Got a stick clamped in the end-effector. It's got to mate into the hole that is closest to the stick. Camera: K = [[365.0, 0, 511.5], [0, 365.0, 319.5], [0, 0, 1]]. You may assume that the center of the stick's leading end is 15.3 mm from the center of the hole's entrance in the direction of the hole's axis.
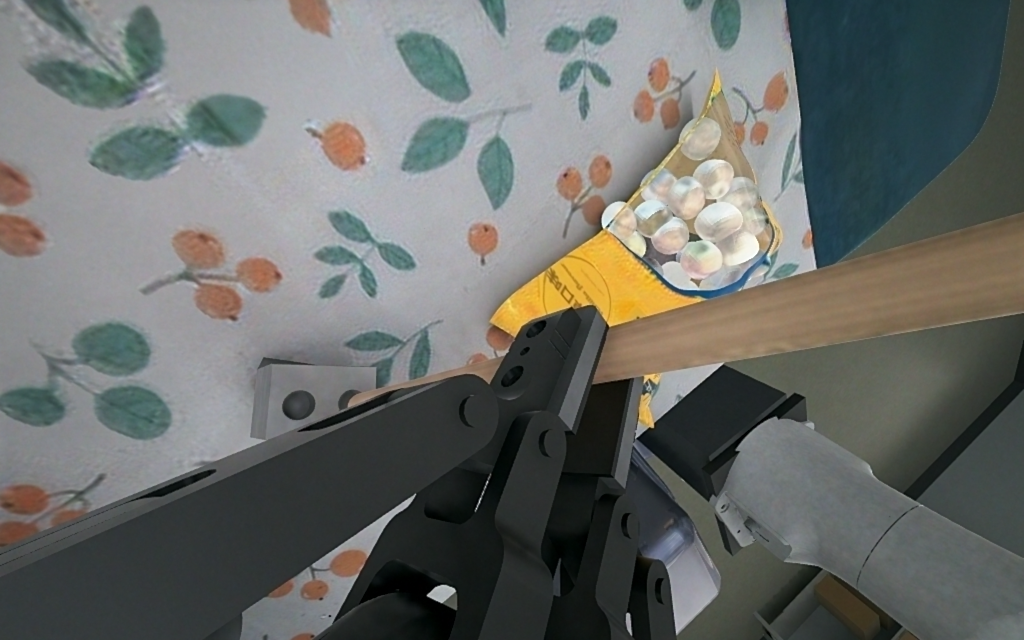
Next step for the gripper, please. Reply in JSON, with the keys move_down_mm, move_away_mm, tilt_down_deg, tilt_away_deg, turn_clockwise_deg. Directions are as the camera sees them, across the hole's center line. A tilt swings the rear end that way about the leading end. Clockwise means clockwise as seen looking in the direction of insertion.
{"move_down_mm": -2.5, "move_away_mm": 1.4, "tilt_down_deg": 4, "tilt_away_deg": -2, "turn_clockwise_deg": 0}
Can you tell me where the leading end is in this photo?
[360, 407]
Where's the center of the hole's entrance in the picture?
[352, 403]
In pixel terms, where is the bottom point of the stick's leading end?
[360, 421]
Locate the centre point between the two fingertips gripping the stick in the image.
[585, 362]
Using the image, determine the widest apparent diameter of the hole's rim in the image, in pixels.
29
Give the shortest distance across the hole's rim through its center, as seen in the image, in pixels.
26
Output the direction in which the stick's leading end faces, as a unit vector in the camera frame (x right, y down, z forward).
[-0.72, 0.25, 0.65]
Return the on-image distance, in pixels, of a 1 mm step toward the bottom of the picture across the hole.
1.8
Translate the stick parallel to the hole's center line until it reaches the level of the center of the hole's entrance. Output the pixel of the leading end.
[349, 407]
